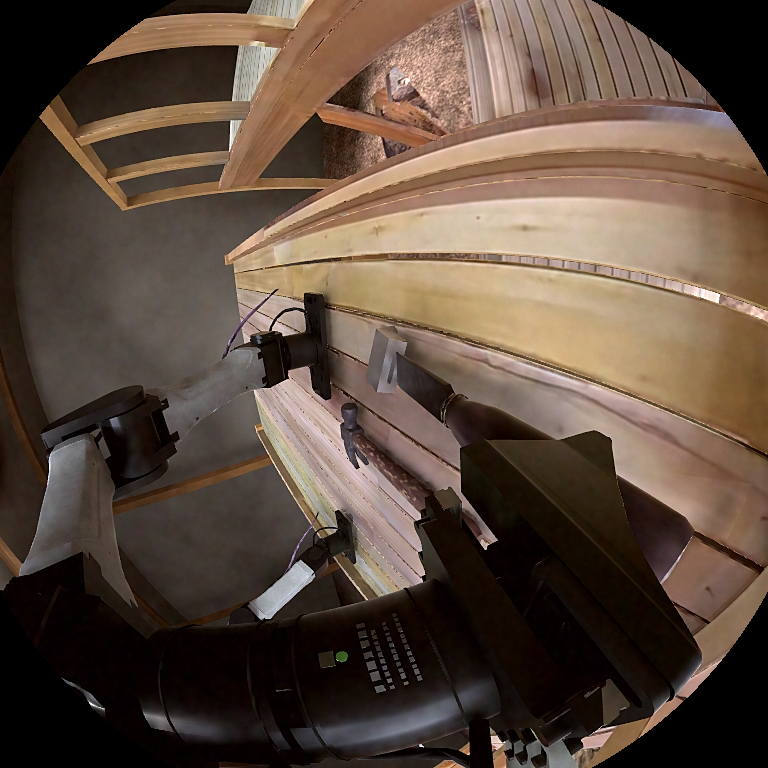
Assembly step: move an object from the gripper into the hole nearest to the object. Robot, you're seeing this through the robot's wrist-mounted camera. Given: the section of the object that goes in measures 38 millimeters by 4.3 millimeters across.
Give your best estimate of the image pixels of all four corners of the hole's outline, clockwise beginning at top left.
(394, 351), (398, 351), (390, 384), (386, 384)

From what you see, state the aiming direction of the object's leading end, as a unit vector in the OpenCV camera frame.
[-0.33, -0.31, 0.89]

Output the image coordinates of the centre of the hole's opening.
(392, 368)

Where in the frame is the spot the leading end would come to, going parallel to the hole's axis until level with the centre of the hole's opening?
(396, 367)

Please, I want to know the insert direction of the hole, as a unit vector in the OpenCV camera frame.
[-0.30, -0.38, 0.87]

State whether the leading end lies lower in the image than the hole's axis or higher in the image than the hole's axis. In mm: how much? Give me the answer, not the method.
Higher, 0.3 mm

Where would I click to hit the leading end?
(397, 368)

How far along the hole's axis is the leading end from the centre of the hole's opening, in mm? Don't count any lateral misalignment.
3.4 mm

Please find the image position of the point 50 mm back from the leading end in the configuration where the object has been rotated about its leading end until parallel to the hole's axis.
(414, 386)

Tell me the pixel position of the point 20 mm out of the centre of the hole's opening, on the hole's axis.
(398, 374)

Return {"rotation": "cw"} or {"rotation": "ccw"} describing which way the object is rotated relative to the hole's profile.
{"rotation": "ccw"}

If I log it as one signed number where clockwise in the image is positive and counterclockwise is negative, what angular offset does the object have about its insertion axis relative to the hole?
-15°

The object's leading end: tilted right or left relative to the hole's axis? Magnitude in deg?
Left, 2 deg

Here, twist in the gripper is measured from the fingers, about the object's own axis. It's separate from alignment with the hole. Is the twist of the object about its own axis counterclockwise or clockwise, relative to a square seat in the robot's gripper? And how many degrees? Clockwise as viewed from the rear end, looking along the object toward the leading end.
Clockwise, 7 deg

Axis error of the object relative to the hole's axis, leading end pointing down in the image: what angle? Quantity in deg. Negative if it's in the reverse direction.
4
